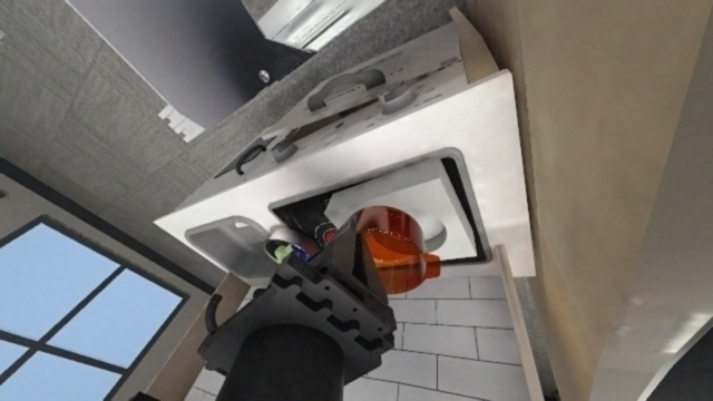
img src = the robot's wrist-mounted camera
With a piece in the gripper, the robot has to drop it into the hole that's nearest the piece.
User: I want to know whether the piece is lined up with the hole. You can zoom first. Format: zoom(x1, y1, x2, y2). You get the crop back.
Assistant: zoom(320, 90, 520, 290)
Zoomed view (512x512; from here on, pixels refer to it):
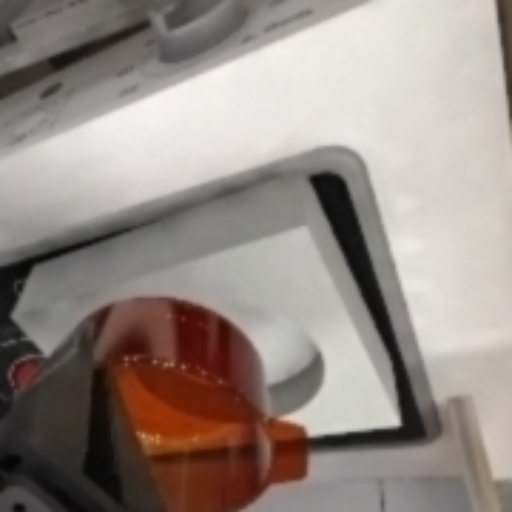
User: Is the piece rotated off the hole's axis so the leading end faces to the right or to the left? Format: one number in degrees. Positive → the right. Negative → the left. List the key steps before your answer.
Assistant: Leading end at (161, 373)
30 mm back along its center line: (152, 432)
If it were straight, that would be at (148, 438)
The difference has a component of 3.4 px to the right
At about 2.78 px/mm, that's 3.4 / 2.78 = 1.2 mm
Its back end leans asin(1.2 / 30) = 2° that way, so its leading end points to the left
=> -2
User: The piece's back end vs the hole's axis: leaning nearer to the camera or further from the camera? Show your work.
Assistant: Leading end at (161, 373)
30 mm back along its center line: (152, 432)
If it were straight, that would be at (148, 438)
The difference has a component of 6.4 px nearer to the camera
At about 1.5 px/mm, that's 6.4 / 1.5 = 4.3 mm
Its back end leans asin(4.3 / 30) = 8° that way, so its leading end points further from the camera
=> Nearer
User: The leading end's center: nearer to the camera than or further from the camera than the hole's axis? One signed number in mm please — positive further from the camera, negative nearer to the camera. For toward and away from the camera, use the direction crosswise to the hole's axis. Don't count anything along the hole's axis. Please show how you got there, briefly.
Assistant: Leading end at (161, 373), hole at (222, 368)
Gap along the axis ≈ 20.1 mm
Pushed straight in, it lands at (168, 336)
Its miss has a component of 22.8 px nearer to the camera
Scale that way ≈ 1.5 px/mm
Offset = 22.8 / 1.5 = 15.2 mm
=> -15.2
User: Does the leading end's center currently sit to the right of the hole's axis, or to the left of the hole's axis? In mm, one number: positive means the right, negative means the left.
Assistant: -24.5
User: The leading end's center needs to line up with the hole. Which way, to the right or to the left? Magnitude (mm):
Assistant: Right, 24.5 mm
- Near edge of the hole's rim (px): (236, 301)
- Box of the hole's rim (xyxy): [129, 300, 324, 423]
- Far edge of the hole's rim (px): (211, 421)
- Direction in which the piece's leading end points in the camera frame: [0.20, -0.57, 0.79]
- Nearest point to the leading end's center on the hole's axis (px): (218, 406)
